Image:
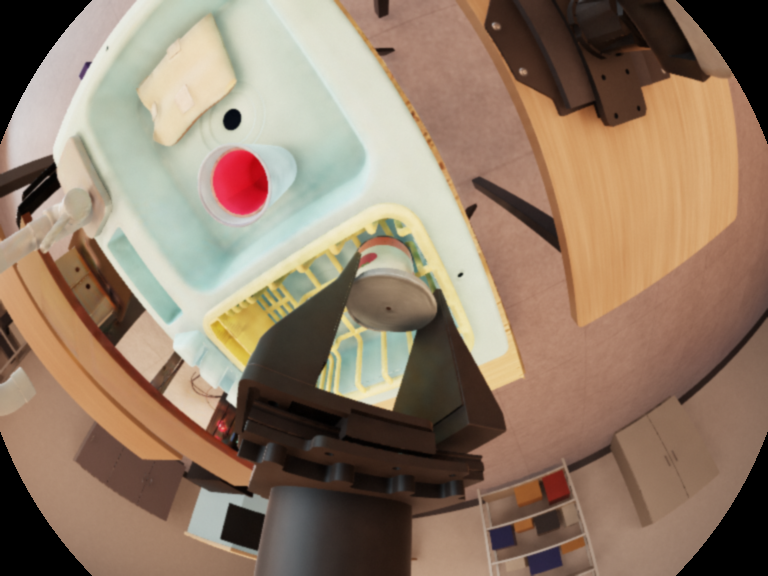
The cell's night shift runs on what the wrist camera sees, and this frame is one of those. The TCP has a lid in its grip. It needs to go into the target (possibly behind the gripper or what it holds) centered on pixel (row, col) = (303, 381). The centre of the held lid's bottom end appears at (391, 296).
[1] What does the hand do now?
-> Swing the lid's back end 10° to the right and 20° toward the viewer, pivoting on its leading end. Move the lid 5 mm to the left and 20 mm away from the viewer. Then slide it straight in.
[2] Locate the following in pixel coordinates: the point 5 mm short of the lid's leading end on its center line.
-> (389, 304)
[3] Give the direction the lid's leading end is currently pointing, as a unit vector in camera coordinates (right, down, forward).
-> [0.17, -0.76, 0.62]
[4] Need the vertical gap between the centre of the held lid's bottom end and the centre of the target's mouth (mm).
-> 23 mm
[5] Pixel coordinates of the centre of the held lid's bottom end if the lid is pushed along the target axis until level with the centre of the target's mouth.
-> (390, 274)
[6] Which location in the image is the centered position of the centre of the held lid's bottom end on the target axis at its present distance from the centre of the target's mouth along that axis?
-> (381, 326)
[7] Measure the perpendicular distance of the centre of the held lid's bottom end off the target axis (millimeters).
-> 20 mm
